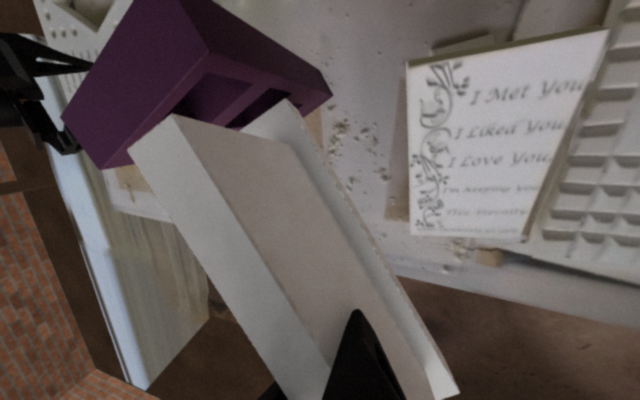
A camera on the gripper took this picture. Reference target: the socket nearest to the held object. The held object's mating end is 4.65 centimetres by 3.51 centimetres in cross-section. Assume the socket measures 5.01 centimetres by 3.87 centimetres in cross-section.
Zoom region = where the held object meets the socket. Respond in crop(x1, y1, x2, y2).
crop(150, 30, 420, 300)
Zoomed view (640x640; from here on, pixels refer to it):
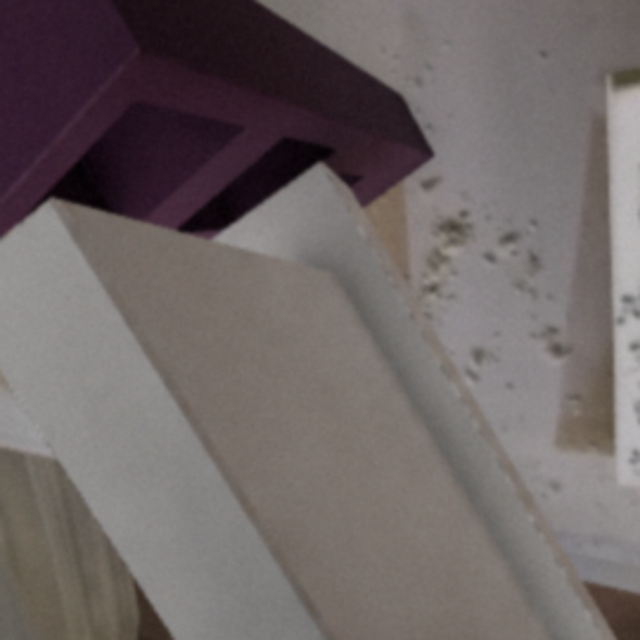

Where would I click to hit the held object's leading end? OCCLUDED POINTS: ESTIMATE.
[279, 213]

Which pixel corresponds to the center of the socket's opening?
[257, 189]

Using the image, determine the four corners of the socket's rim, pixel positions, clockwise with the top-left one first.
[171, 233], [284, 136], [337, 149], [238, 229]

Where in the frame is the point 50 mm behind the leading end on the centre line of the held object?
[356, 341]

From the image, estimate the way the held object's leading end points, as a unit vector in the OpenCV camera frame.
[-0.51, -0.86, -0.06]

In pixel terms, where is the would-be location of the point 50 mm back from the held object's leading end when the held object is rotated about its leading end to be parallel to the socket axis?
[357, 341]

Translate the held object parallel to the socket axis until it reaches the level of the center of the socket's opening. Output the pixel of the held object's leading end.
[263, 187]

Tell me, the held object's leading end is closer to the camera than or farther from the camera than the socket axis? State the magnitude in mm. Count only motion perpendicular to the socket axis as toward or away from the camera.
Can't tell exactly from this view: probably between 7 mm closer and 3 mm farther. A closer look or another angle would help.

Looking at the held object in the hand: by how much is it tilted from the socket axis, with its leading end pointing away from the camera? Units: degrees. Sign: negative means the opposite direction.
4.6

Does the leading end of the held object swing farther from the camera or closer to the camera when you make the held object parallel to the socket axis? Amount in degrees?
closer, 4.6 deg

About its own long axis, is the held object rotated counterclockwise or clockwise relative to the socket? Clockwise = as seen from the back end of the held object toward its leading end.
clockwise
